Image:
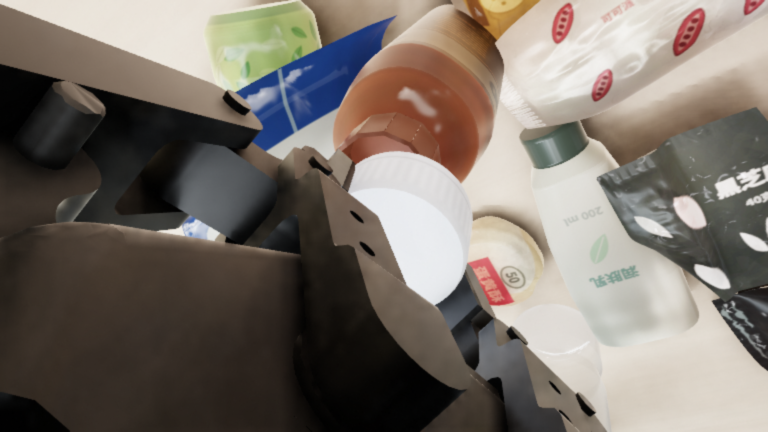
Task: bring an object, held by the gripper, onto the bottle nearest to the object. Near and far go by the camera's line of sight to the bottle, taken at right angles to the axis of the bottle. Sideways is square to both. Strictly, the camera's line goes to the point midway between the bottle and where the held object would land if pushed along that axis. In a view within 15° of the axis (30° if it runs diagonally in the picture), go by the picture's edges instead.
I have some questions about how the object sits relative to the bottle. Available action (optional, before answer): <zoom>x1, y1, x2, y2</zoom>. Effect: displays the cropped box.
<zoom>290, 60, 550, 320</zoom>
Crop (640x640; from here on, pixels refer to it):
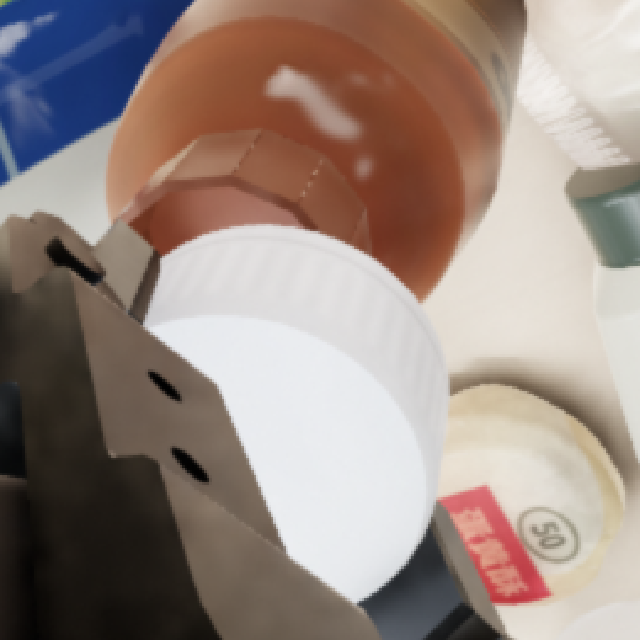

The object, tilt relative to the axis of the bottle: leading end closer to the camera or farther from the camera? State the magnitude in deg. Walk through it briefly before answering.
Leading end at (278, 377)
10 mm back along its center line: (261, 423)
If it were straight, that would be at (257, 423)
The difference has a component of 1.4 px closer to the camera
At about 7.69 px/mm, that's 1.4 / 7.69 = 0.2 mm
Its tail end leans asin(0.2 / 10) = 1° that way, so its leading end points farther from the camera
Final answer: Farther, 1 degree

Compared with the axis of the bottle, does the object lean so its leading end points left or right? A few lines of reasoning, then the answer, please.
Leading end at (278, 377)
10 mm back along its center line: (261, 423)
If it were straight, that would be at (257, 423)
The difference has a component of 3.1 px right
At about 9.34 px/mm, that's 3.1 / 9.34 = 0.3 mm
Its tail end leans asin(0.3 / 10) = 2° that way, so its leading end points left
Final answer: Left

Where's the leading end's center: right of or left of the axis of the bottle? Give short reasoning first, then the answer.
Leading end at (278, 377), bottle at (222, 299)
Gap along the axis ≈ 15.5 mm
Pushed straight on, it lands at (305, 317)
Its miss has a component of 82.1 px right
Scale that way ≈ 7.99 px/mm
Offset = 82.1 / 7.99 = 10.3 mm
Final answer: Right
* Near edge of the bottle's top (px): (275, 190)
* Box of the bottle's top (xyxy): [98, 175, 352, 410]
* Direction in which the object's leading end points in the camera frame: [0.21, -0.49, 0.84]
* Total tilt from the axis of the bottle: 2 degrees
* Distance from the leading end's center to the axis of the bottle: 10.8 mm
